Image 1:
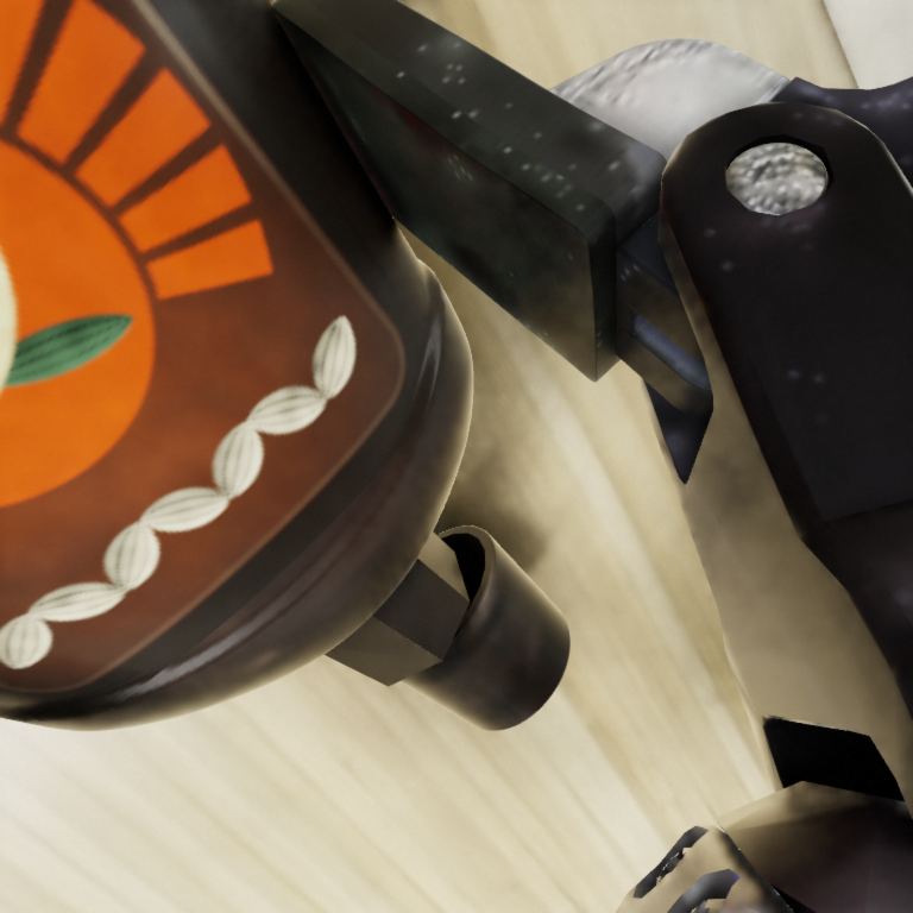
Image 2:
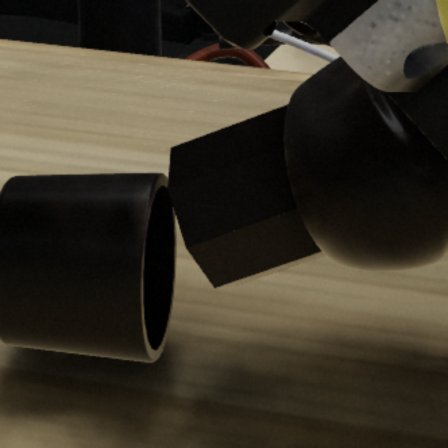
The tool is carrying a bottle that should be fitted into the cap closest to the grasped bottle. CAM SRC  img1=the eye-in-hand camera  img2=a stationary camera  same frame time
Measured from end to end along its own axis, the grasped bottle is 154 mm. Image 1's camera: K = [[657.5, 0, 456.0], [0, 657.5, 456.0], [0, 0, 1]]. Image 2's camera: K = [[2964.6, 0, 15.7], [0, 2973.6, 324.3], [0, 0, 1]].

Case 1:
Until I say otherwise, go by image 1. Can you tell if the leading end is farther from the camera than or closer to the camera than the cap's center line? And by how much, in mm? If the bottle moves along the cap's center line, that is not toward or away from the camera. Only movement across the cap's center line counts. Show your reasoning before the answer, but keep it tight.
Image 1: leading end at (400, 607), cap at (428, 593)
Image 2: leading end at (203, 217), cap at (159, 268)
Let g be the gap along the axis, d the offset away from image 1's camera, and s the offset downward in image 1
s ≈ 4.9 mm
In image 1 it looks 2.3 mm out along the axis: 0.86 g + 0.51 d - 0.01 s = 2.3
In image 2 it looks -8.7 mm across the axis (down is positive): 0.84 d - 0.54 s = -8.7
Solving: g = 7.0 mm, d = -7.2 mm
So: closer, 7.2 mm
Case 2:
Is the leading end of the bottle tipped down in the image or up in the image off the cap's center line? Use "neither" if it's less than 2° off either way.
neither
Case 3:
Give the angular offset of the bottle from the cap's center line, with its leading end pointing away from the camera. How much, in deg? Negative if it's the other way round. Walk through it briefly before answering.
If it were straight, the bottle would be seen about 61° from end-on
It's seen about 37° from end-on
Its tail end leans 61 - 37 = 24° closer to the camera, so its leading end points farther from the camera
So: 24
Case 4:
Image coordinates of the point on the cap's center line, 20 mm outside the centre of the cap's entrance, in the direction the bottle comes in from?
(350, 529)
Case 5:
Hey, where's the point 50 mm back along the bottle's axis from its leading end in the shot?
(181, 455)
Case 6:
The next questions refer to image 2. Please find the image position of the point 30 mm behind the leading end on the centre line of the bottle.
(368, 158)
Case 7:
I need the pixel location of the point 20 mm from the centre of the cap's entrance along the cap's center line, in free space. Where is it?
(278, 274)
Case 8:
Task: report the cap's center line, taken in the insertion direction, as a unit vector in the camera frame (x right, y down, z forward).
[-0.97, -0.05, 0.23]
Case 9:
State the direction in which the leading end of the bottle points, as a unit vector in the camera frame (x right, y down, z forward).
[-0.86, 0.30, 0.41]
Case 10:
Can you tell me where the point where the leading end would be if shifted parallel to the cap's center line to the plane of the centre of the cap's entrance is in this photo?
(162, 215)
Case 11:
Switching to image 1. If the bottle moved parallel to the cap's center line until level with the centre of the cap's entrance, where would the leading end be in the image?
(427, 628)
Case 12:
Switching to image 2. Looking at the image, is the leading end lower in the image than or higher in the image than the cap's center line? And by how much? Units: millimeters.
higher, 8.7 mm
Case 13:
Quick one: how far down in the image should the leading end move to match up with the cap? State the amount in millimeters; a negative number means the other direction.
8.7
